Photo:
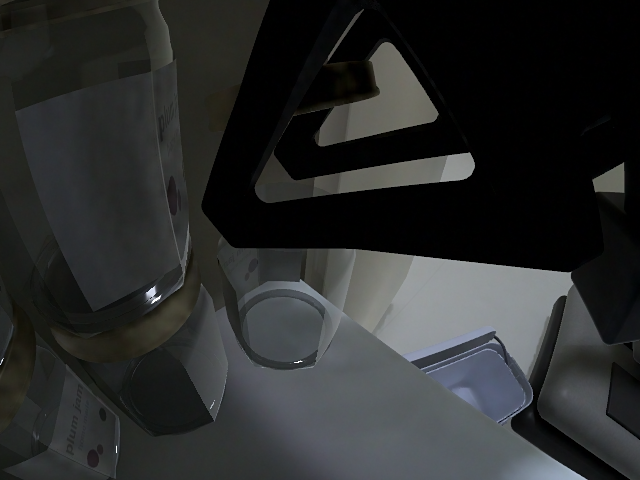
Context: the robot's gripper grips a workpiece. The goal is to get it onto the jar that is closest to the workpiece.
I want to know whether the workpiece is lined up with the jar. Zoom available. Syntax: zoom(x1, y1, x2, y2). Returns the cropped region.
zoom(120, 90, 430, 400)
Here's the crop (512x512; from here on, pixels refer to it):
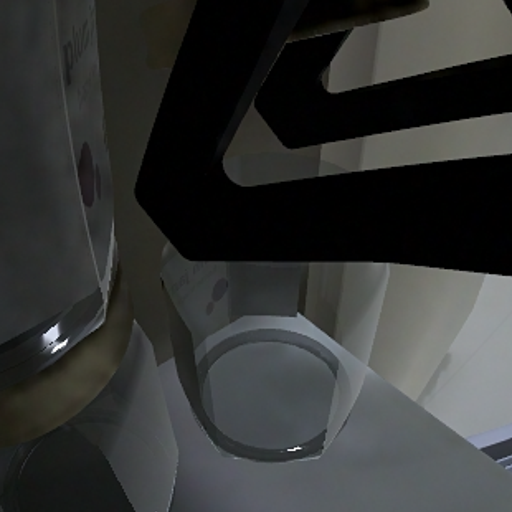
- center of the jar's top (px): (278, 199)
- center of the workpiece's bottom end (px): (287, 30)
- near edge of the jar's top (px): (275, 267)
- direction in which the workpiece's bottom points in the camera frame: [0.19, 0.86, 0.48]
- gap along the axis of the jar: 34.0 mm
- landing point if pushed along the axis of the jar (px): (276, 199)
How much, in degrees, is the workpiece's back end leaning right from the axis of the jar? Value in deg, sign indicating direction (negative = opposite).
-16
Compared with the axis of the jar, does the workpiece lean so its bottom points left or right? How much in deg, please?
16° right
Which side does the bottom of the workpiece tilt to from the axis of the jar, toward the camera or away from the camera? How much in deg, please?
10° toward
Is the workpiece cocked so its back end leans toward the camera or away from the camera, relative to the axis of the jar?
away
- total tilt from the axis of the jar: 19°
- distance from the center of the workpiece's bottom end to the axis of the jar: 0.5 mm
